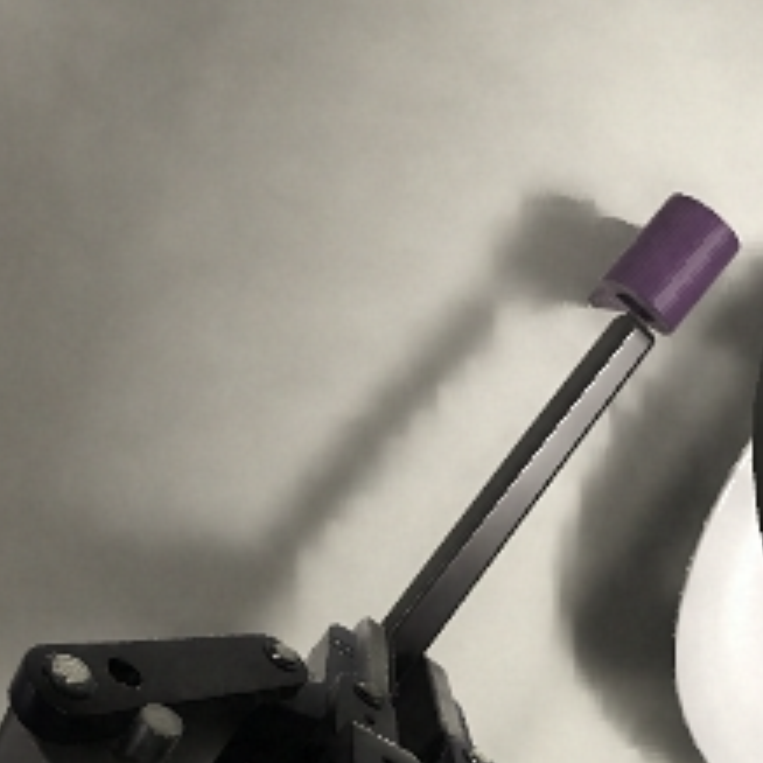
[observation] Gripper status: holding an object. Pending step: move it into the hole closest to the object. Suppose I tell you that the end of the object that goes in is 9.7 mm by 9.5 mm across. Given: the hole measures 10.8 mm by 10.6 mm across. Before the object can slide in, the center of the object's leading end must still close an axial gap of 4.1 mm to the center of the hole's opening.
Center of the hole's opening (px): (635, 307)
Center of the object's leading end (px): (640, 322)
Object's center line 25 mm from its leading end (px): (577, 404)
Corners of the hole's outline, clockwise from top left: (613, 293), (628, 293), (659, 321), (642, 320)
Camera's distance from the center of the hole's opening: 20.1 cm
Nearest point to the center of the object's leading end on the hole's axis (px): (625, 319)
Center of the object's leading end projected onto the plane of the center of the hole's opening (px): (651, 310)
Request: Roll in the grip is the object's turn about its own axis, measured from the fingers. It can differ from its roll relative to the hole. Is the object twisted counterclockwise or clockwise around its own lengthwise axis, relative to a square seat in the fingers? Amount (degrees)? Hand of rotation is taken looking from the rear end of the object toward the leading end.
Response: Hard to tell from this view: probably between 22° clockwise and 19° counterclockwise. A closer look or another angle would help.
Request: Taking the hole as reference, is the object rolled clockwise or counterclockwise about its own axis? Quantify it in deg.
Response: Unclear from this view: somewhere between 32° clockwise and 8° counterclockwise. A closer look or another angle would help.
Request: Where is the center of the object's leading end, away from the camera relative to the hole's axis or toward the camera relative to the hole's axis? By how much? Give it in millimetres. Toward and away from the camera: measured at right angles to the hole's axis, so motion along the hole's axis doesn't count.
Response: Unclear from this view: probably between 16 mm toward and 0 mm. I'd look again from closer, or from another side.
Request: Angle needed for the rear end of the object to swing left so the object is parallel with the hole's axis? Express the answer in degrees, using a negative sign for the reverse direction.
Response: 1
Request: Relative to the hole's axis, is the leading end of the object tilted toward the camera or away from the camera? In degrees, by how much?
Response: 3° away
